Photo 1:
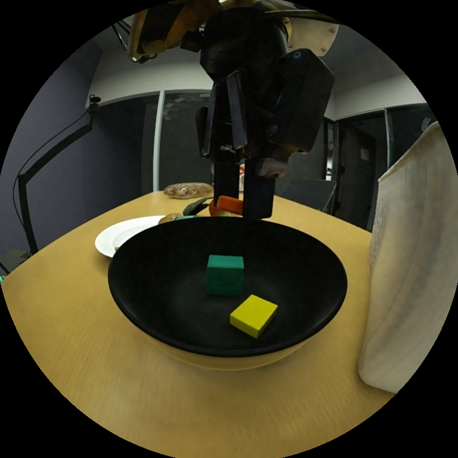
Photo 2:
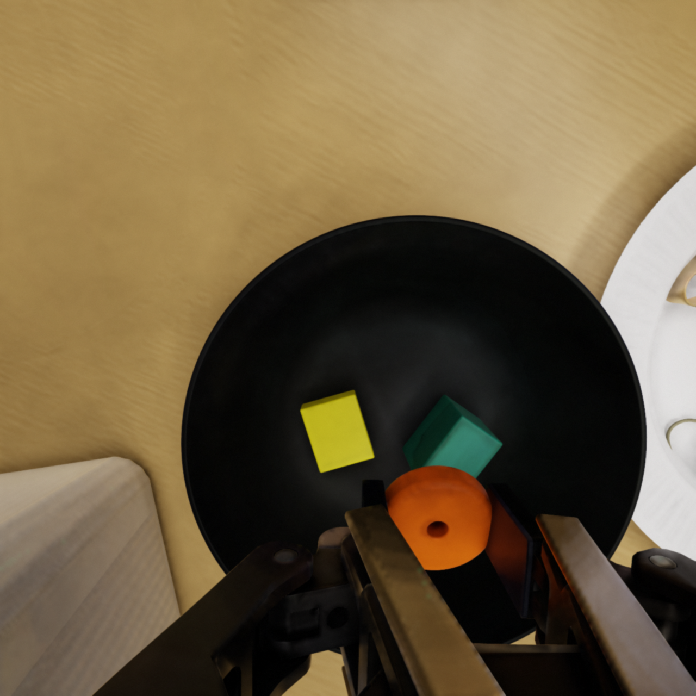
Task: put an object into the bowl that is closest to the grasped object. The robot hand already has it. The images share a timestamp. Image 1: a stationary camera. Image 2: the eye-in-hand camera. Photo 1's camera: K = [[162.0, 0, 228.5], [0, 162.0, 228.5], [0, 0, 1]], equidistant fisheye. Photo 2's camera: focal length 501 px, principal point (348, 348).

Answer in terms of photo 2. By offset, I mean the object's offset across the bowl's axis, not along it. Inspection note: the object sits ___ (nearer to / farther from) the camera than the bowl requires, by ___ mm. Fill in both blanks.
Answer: Farther from, 12.3 mm
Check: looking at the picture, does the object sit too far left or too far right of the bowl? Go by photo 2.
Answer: Too far right
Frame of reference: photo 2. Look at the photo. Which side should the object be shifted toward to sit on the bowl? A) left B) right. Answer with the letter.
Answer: A
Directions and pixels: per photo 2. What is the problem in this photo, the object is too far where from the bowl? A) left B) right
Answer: B
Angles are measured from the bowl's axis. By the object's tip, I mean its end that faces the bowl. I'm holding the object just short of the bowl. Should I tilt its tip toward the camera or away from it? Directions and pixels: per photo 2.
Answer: Away from the camera.
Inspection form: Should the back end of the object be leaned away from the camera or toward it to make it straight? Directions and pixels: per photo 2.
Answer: The back end should be leaned 16° toward the camera.
